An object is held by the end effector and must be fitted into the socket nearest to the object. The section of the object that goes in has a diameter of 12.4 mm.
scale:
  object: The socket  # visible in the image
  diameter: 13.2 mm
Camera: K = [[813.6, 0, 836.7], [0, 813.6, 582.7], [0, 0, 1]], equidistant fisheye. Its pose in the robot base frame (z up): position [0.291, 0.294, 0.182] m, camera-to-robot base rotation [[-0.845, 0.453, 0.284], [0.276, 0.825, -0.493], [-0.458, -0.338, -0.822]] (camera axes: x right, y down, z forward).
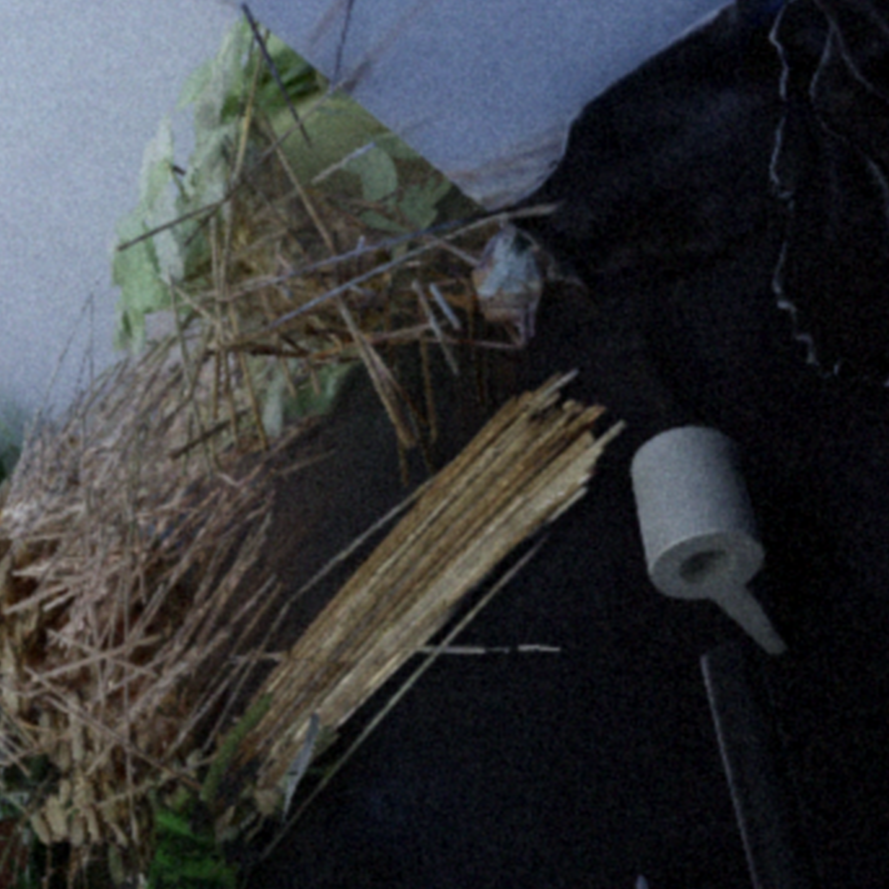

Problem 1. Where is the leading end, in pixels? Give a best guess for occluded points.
(730, 654)
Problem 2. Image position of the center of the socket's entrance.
(707, 567)
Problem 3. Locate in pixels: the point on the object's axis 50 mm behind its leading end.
(788, 886)
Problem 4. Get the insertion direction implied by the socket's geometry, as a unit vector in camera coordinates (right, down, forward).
[-0.28, -0.82, 0.49]
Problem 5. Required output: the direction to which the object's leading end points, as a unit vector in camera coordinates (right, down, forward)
[-0.27, -0.82, 0.50]
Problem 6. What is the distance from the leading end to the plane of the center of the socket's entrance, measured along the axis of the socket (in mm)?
21.0 mm
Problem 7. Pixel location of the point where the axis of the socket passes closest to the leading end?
(727, 650)
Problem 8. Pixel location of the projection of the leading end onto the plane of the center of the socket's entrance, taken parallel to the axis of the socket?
(710, 572)
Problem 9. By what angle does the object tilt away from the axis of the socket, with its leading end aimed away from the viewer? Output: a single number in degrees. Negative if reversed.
0
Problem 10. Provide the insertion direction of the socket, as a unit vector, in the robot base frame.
[0.00, -1.00, 0.00]
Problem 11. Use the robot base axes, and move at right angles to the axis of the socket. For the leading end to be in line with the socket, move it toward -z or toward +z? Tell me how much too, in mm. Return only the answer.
+z, 1.9 mm
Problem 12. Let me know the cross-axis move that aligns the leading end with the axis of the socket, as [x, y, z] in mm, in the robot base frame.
[-0.7, 0.0, 1.9]
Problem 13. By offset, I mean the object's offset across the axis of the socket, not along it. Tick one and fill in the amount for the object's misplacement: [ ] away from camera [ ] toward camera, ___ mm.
Away from camera, 2.0 mm
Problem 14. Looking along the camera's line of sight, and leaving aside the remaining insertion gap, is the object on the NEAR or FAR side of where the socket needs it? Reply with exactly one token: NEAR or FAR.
FAR
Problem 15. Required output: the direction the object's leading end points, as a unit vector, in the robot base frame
[-0.01, -1.00, -0.01]
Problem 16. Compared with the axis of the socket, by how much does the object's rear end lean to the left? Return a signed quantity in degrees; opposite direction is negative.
+1
